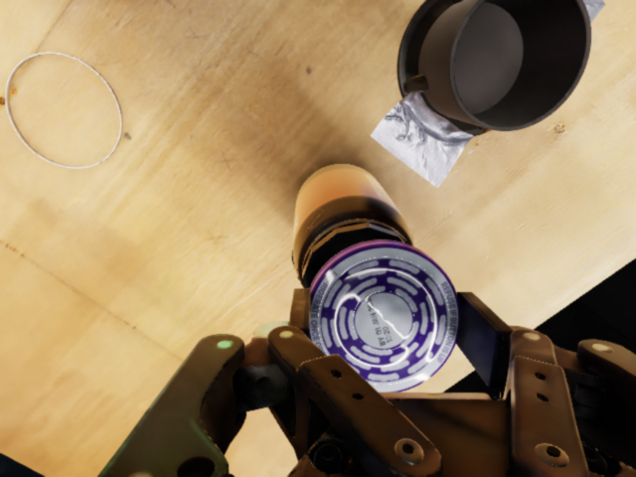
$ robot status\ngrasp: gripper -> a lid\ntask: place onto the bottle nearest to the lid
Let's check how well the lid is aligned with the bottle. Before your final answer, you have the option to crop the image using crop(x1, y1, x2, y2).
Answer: crop(260, 130, 540, 410)
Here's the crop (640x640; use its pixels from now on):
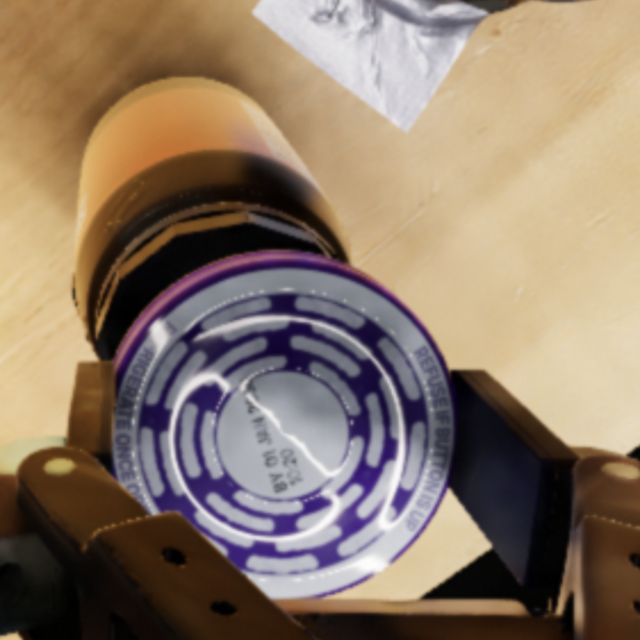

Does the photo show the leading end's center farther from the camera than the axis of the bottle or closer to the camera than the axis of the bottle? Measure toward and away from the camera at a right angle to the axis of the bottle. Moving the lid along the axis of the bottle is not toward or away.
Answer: Farther

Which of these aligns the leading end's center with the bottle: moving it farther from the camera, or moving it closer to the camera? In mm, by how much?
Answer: Closer, 2.6 mm

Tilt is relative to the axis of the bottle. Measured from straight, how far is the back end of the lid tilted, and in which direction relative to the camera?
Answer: 15°, toward the camera

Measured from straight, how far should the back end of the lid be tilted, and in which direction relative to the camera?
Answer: 15°, away from the camera

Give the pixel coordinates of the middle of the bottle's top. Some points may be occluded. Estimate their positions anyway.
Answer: (232, 348)

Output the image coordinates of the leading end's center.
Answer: (274, 421)

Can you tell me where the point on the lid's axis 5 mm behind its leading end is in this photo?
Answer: (279, 430)

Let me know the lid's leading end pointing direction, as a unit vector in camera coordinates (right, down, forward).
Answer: [-0.02, -0.12, 0.99]

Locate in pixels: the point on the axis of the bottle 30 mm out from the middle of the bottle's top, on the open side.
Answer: (255, 427)

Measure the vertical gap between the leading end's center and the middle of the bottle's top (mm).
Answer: 26.4 mm

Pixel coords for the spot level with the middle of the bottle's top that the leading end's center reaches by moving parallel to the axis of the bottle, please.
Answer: (251, 353)
